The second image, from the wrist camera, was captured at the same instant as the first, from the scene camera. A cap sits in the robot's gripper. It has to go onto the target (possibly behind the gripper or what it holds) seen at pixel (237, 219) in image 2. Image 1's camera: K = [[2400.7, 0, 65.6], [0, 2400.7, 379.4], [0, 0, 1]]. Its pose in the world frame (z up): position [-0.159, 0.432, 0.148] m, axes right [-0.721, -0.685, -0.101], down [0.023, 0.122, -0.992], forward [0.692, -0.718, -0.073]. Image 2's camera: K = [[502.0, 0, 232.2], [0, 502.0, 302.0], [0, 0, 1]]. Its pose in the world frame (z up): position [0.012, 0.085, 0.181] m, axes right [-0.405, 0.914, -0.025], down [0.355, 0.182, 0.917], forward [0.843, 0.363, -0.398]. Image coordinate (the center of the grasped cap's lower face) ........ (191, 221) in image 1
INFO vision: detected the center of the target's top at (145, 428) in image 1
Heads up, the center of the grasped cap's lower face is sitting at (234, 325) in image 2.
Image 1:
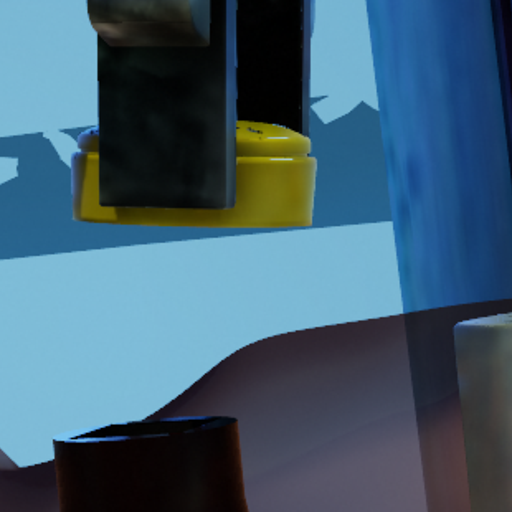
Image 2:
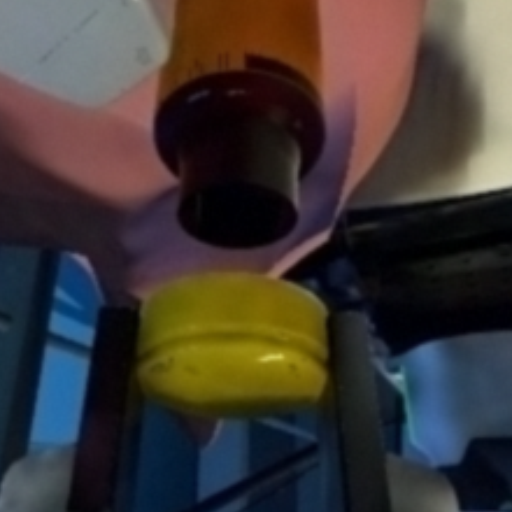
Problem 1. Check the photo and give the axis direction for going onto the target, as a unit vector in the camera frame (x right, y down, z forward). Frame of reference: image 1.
[0.10, 0.99, 0.07]
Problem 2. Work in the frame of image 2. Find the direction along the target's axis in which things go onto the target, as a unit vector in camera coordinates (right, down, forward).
[0.02, -0.92, 0.40]
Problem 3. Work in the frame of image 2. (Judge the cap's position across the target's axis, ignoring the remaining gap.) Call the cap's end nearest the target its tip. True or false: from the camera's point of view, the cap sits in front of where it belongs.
True
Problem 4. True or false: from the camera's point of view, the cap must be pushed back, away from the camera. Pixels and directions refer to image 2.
True
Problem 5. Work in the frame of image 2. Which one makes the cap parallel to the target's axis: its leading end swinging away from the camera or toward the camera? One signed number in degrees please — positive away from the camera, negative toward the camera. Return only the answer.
-7.2
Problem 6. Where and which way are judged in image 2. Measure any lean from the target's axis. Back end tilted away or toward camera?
toward
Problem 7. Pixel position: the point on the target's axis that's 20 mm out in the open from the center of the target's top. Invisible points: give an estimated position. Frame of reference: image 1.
(133, 311)
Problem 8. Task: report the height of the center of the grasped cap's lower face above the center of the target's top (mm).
34.2 mm
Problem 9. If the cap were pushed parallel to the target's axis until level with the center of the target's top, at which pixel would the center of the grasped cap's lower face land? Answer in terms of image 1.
(211, 424)
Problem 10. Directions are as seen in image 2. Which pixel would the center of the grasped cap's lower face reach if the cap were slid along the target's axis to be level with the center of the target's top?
(237, 192)
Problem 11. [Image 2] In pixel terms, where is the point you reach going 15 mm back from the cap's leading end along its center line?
(231, 391)
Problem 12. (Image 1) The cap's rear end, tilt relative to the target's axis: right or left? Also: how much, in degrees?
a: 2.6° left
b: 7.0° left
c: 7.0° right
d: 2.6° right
c
